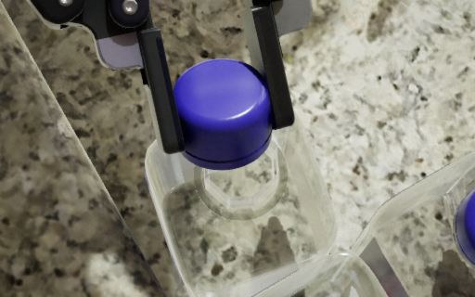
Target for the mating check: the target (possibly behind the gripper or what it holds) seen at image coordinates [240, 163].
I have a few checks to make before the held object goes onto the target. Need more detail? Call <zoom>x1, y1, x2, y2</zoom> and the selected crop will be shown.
<zoom>110, 40, 310, 240</zoom>
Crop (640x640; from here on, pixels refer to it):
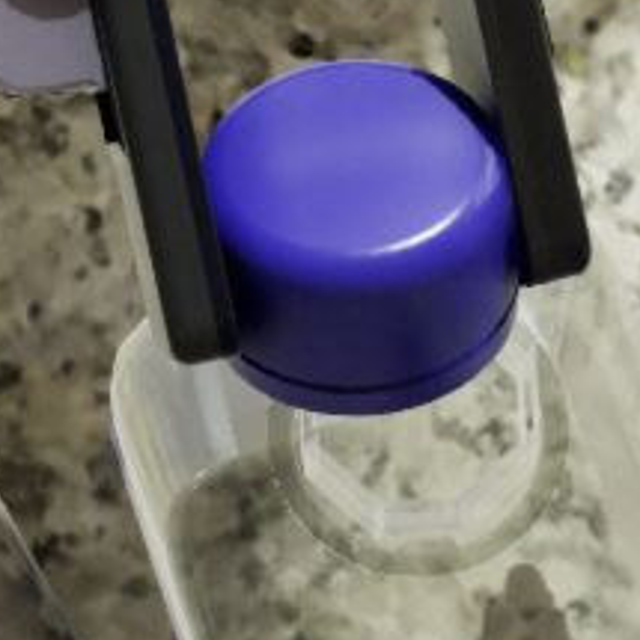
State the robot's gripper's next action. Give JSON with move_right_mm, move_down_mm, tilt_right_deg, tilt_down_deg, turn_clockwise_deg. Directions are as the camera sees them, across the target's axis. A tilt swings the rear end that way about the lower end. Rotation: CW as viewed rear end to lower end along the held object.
{"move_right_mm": 5.4, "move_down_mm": 7.7, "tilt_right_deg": 3, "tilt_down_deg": 29, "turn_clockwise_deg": 0}
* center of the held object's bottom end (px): (363, 298)
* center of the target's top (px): (418, 394)
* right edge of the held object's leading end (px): (520, 292)
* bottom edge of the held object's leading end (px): (357, 417)
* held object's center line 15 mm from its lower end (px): (353, 192)
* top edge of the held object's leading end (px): (368, 185)
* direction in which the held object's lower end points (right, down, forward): [0.05, 0.66, 0.75]
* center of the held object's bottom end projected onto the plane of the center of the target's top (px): (364, 318)
